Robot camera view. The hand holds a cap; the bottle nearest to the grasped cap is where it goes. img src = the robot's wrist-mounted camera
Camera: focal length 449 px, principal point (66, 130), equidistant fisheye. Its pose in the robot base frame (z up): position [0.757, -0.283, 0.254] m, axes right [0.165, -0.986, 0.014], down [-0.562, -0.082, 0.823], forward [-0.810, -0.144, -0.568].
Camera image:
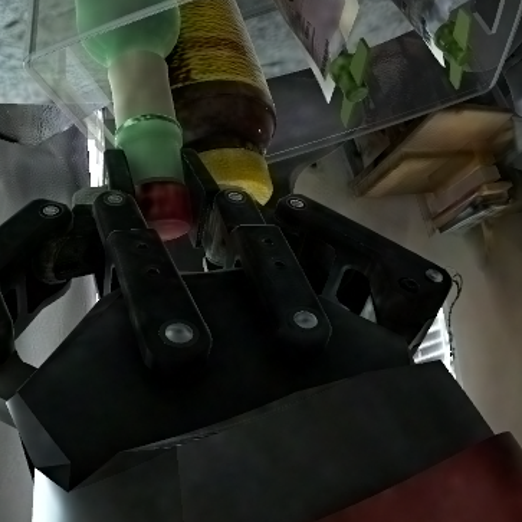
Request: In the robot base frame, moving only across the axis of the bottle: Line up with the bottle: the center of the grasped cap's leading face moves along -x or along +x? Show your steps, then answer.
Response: Move right ≈ 0.2 mm, along [0.38, -0.92, 0.00]
Move farther from the camera ≈ 2.4 mm, along [-0.92, -0.38, 0.00]
x: 0.2 × 0.38 + 2.4 × -0.92 = -2.1 mm
Answer: -x

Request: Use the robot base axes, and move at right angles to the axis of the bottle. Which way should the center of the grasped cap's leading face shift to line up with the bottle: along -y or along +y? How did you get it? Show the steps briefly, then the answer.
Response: Move right ≈ 0.2 mm, along [0.38, -0.92, 0.00]
Move farther from the camera ≈ 2.4 mm, along [-0.92, -0.38, 0.00]
y: 0.2 × -0.92 + 2.4 × -0.38 = -1.1 mm
Answer: -y

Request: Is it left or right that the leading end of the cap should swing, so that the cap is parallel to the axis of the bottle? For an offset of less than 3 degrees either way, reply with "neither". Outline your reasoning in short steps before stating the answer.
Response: Leading end at (155, 195)
10 mm back along its center line: (158, 222)
If it were straight, that would be at (158, 222)
The difference has a component of 0.0 px right
At about 2.94 px/mm, that's 0.0 / 2.94 = 0.0 mm
Its back end leans asin(0.0 / 10) = 0° that way
Answer: neither

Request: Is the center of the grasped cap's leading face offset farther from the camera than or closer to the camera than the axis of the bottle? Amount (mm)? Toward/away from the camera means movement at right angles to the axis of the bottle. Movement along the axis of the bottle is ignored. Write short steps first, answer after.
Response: Leading end at (155, 195), bottle at (155, 191)
Gap along the axis ≈ 2.9 mm
Pushed straight on, it lands at (154, 188)
Its miss has a component of 3.0 px closer to the camera
Scale that way ≈ 1.24 px/mm
Offset = 3.0 / 1.24 = 2.4 mm
Answer: closer, 2.4 mm

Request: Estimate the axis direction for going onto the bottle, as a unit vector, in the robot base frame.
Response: [0.00, 0.00, -1.00]

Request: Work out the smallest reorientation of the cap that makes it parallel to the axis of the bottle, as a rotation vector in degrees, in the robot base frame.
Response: [0, 1, 0]

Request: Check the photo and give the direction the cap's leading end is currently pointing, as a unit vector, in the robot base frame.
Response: [0.01, 0.01, -1.00]
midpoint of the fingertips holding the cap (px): (146, 170)
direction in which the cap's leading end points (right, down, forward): [-0.02, -0.83, 0.56]
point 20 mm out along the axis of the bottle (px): (161, 243)
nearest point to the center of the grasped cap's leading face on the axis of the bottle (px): (156, 198)
